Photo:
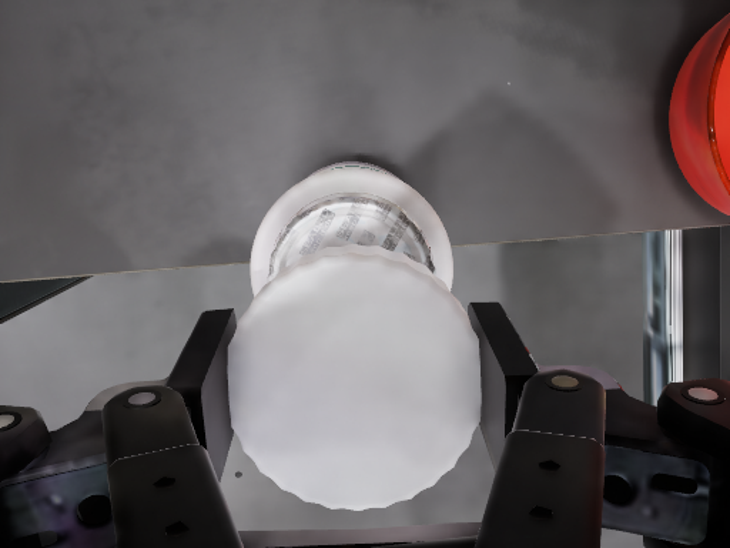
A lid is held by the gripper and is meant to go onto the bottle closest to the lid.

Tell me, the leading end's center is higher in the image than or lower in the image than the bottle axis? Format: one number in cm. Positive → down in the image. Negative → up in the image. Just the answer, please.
1.39

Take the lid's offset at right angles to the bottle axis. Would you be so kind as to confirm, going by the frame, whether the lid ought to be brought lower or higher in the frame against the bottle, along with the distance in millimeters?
Higher, 13.9 mm

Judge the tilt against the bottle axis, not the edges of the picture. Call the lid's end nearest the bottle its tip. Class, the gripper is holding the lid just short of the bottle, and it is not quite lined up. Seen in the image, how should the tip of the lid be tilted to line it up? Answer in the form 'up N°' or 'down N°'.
up 3°

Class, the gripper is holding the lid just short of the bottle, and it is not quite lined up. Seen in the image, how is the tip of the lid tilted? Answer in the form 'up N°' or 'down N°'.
down 3°

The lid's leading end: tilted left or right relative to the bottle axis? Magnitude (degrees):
Right, 1°

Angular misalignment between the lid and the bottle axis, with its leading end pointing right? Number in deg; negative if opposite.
1
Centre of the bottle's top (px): (351, 281)
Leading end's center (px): (355, 363)
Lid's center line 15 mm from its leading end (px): (354, 380)
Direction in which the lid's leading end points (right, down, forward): [0.00, -0.10, 1.00]

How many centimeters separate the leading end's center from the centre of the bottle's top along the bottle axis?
Hard to tell when looking along the axis: roughly 1.70 to 3.60 cm. A side view would help.
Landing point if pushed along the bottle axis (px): (355, 337)
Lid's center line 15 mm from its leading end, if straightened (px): (356, 384)
